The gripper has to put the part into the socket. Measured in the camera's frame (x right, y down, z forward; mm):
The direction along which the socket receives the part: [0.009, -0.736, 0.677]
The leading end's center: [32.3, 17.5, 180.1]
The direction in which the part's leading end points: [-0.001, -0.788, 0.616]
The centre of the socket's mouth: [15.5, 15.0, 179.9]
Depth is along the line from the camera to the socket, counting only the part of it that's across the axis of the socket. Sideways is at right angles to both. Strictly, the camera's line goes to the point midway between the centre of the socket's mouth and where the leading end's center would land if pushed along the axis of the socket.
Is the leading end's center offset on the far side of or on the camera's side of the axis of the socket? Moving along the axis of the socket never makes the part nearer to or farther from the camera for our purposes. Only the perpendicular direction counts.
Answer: Far side
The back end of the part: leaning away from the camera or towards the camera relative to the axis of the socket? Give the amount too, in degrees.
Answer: 5° away
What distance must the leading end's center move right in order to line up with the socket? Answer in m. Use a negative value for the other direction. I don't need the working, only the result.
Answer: -0.0163
